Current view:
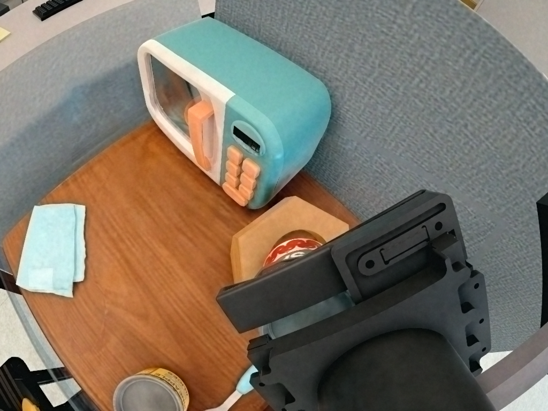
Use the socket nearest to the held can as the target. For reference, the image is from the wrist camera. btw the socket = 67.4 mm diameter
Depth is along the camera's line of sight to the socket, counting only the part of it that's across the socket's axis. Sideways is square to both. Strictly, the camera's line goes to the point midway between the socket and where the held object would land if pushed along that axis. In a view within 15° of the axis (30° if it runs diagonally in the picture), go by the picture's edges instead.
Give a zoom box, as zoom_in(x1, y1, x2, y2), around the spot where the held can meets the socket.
zoom_in(220, 160, 410, 350)
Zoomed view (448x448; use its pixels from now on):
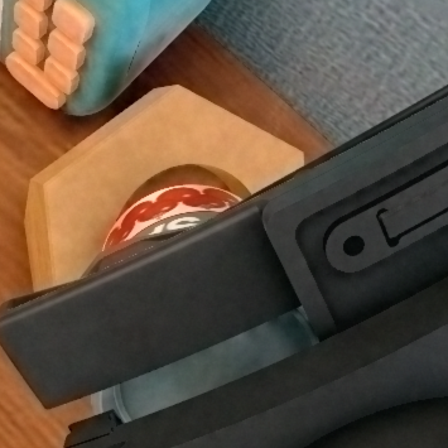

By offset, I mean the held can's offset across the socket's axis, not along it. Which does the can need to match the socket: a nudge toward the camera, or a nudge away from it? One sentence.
It needs a nudge away from the camera.

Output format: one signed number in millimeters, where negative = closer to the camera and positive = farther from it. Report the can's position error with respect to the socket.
-6.0

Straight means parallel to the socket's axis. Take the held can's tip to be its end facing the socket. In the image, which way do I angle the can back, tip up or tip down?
Tip down

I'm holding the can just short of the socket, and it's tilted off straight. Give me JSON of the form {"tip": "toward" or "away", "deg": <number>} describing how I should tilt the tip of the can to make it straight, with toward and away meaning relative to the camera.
{"tip": "toward", "deg": 11.9}
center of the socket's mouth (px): (191, 249)
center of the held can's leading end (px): (188, 268)
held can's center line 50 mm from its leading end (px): (207, 335)
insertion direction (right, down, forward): [-0.33, 0.03, 0.94]
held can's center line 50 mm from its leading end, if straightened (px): (259, 299)
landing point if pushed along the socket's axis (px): (171, 260)
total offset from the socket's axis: 9.3 mm
